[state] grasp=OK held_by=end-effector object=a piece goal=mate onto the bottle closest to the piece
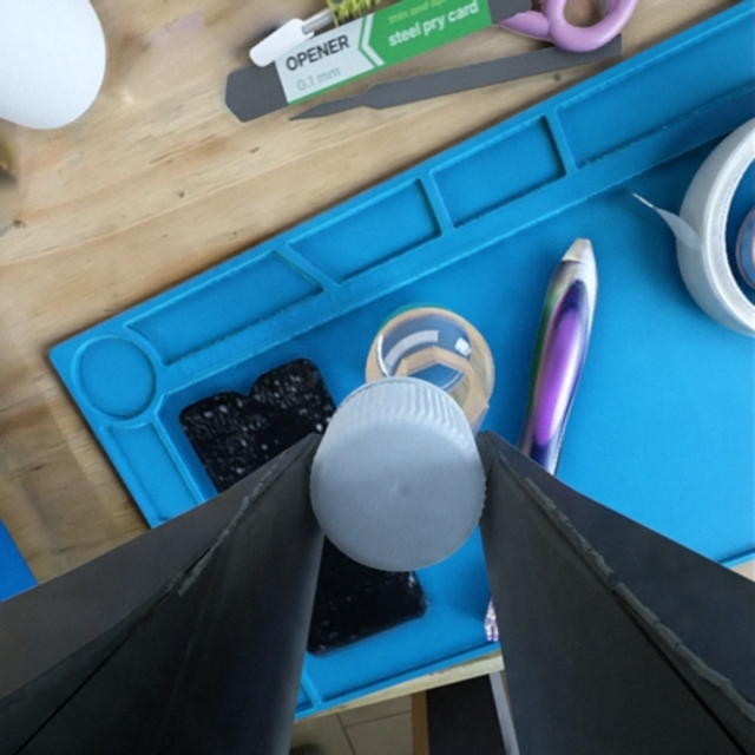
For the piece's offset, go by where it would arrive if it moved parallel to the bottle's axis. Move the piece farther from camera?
No
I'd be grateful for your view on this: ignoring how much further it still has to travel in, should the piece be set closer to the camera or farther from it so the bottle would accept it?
closer
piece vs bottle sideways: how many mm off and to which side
10.5 mm, left
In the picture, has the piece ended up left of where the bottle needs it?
Yes
